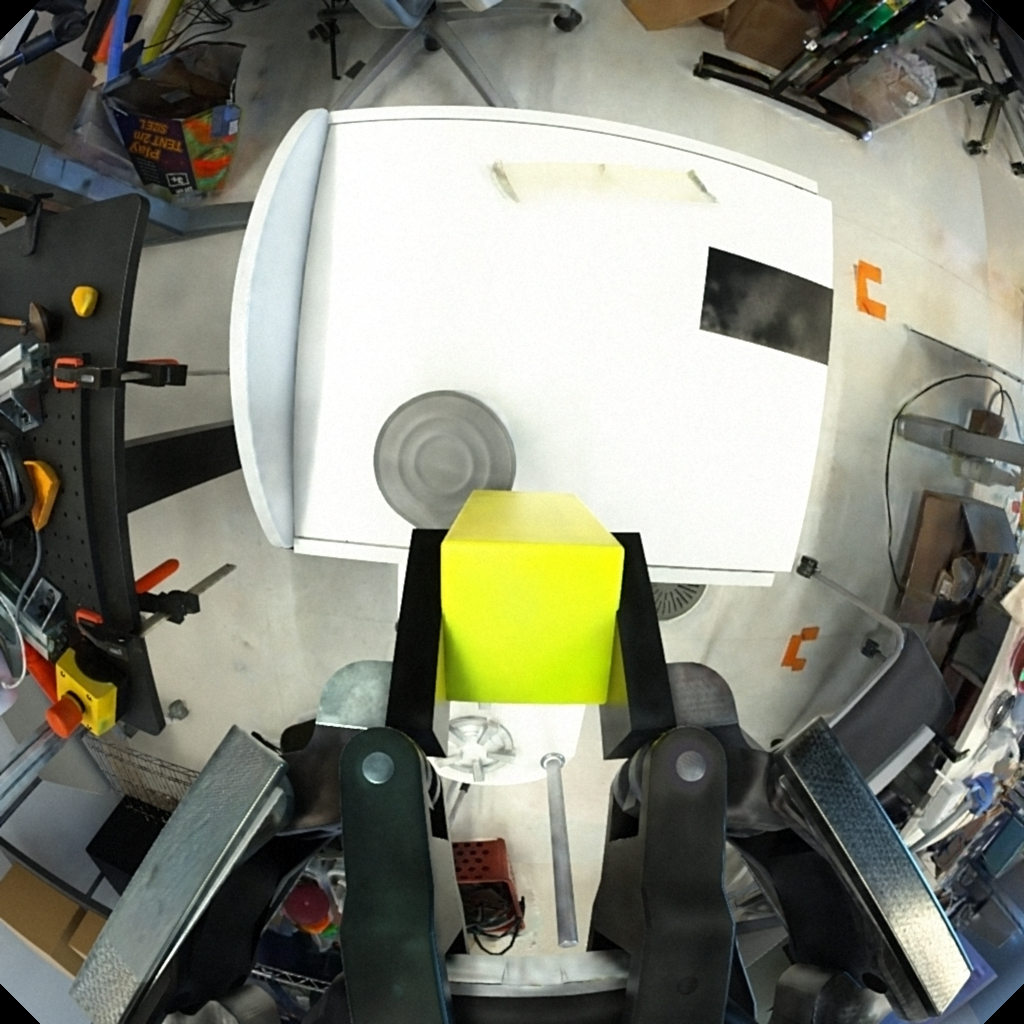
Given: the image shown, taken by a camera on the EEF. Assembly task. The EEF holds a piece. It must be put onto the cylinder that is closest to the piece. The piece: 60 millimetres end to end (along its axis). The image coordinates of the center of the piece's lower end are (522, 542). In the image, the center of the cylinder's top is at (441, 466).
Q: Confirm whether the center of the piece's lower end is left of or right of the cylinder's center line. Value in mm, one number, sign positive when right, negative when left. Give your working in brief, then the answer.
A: Leading end at (522, 542), cylinder at (441, 466)
Gap along the axis ≈ 11.4 mm
Pushed straight on, it lands at (520, 530)
Its miss has a component of 78.3 px right
Scale that way ≈ 3.33 px/mm
Offset = 78.3 / 3.33 = 23.5 mm
So: 23.5

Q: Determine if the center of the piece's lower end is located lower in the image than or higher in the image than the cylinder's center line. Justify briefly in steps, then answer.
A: Leading end at (522, 542), cylinder at (441, 466)
Gap along the axis ≈ 11.4 mm
Pushed straight on, it lands at (520, 530)
Its miss has a component of 64.8 px down in the image
Scale that way ≈ 3.24 px/mm
Offset = 64.8 / 3.24 = 20.0 mm
So: lower

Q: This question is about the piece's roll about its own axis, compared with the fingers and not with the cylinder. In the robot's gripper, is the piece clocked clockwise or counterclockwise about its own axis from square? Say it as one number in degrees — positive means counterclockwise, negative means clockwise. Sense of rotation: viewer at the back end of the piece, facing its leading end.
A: -1

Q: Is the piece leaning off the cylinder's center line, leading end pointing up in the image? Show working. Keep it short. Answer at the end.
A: Leading end at (522, 542)
50 mm back along its center line: (527, 608)
If it were straight, that would be at (533, 627)
The difference has a component of 19.3 px up in the image
At about 4.77 px/mm, that's 19.3 / 4.77 = 4.0 mm
Its back end leans asin(4.0 / 50) = 5° that way, so its leading end points down in the image
So: no

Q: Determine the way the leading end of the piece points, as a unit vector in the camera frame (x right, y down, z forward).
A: [0.00, -0.18, 0.98]

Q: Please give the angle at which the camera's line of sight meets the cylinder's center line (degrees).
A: 12 deg

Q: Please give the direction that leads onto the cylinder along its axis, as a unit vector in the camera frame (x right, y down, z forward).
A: [-0.02, -0.26, 0.97]
